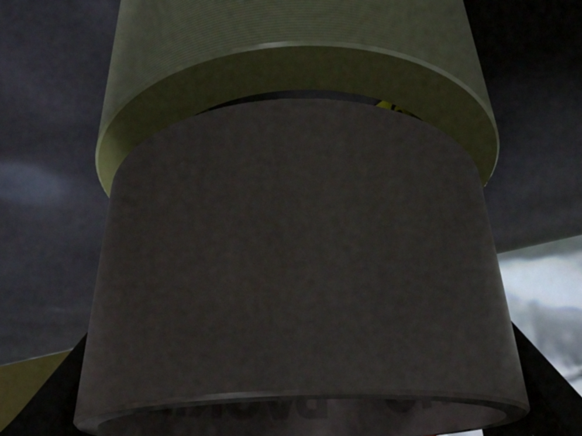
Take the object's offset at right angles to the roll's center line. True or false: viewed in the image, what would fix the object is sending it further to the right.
True

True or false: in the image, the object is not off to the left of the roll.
False

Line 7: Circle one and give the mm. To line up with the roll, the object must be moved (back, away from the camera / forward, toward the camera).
Back, away from the camera, 6.8 mm
